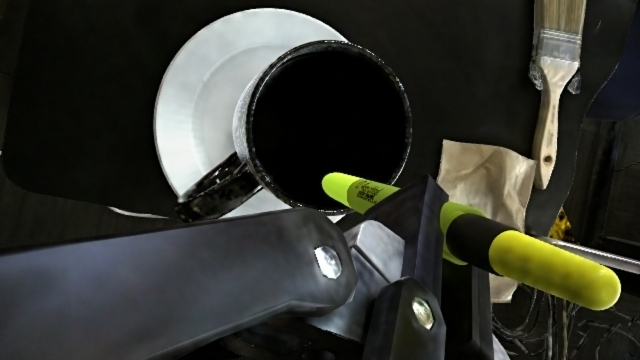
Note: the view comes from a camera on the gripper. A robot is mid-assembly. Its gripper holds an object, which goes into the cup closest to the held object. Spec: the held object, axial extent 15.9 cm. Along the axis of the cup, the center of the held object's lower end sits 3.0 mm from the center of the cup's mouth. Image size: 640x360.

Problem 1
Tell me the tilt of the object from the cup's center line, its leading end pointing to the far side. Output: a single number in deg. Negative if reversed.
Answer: 5
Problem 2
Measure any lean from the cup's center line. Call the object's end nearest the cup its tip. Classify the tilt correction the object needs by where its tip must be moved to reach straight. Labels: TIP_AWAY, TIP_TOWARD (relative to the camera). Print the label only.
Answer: TIP_TOWARD
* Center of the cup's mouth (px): (334, 130)
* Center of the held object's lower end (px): (330, 183)
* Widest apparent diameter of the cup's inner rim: 165 px
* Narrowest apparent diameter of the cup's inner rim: 155 px
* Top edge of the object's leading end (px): (332, 173)
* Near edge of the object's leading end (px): (321, 181)
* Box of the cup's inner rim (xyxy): [252, 46, 407, 211]
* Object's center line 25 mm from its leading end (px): (344, 188)
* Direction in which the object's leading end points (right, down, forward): [-0.21, -0.09, 0.97]
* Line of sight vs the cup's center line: 19 deg
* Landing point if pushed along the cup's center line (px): (328, 182)
